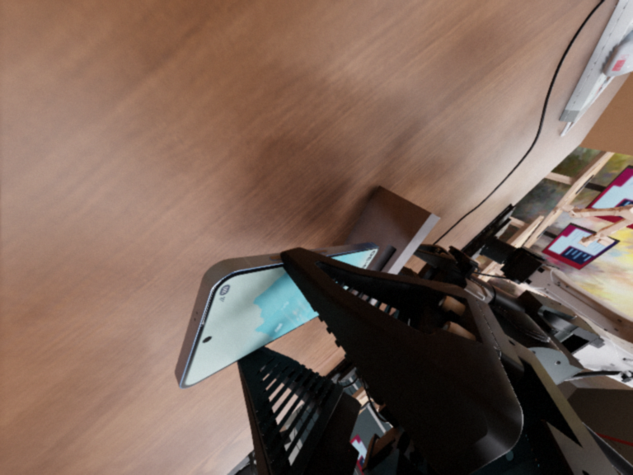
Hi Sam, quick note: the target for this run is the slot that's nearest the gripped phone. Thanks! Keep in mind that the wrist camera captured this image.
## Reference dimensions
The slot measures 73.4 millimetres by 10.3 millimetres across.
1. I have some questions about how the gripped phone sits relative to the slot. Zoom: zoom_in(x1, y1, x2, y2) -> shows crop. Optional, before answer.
zoom_in(80, 95, 460, 475)
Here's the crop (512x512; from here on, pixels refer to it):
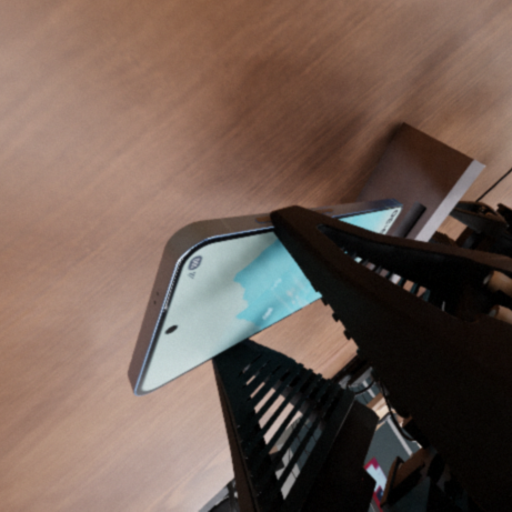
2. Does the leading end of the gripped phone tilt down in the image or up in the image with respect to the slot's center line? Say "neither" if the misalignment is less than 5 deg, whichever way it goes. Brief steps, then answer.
Leading end at (375, 240)
50 mm back along its center line: (336, 255)
If it were straight, that would be at (326, 242)
The difference has a component of 12.7 px down in the image
At about 1.76 px/mm, that's 12.7 / 1.76 = 7.2 mm
Its tail end leans asin(7.2 / 50) = 8° that way, so its leading end points up in the image
Answer: up
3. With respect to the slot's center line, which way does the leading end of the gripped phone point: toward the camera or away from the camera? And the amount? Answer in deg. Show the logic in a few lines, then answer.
Leading end at (375, 240)
50 mm back along its center line: (336, 255)
If it were straight, that would be at (326, 242)
The difference has a component of 7.9 px toward the camera
At about 1.25 px/mm, that's 7.9 / 1.25 = 6.3 mm
Its tail end leans asin(6.3 / 50) = 7° that way, so its leading end points away from the camera
Answer: 7 deg away
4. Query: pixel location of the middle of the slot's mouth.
(394, 241)
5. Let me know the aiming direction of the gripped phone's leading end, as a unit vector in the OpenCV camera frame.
[0.61, -0.02, 0.79]
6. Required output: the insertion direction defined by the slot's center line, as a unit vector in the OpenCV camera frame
[0.72, 0.10, 0.69]
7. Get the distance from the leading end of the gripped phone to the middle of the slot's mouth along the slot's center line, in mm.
27.7
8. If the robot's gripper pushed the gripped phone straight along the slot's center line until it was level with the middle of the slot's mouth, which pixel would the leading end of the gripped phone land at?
(395, 239)
